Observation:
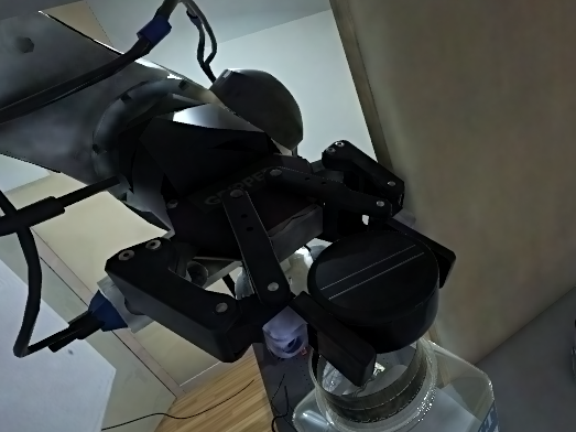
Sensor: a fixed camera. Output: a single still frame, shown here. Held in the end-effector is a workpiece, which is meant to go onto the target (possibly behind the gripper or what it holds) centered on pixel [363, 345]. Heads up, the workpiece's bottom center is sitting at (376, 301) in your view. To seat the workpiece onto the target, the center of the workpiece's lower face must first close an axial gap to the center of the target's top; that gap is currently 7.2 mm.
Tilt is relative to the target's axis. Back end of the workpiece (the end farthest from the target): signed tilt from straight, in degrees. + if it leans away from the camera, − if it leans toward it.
-7°

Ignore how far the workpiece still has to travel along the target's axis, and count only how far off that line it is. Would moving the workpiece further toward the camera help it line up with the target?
Yes

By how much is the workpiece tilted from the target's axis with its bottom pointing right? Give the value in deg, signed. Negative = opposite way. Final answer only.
-8
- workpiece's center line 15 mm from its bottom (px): (372, 276)
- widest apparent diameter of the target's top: 120 px
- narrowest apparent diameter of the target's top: 90 px
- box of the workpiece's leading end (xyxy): [316, 261, 438, 355]
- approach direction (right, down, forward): [0.29, 0.83, 0.49]
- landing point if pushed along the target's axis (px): (380, 312)
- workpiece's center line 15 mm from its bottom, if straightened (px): (367, 276)
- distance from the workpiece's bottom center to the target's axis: 18.3 mm
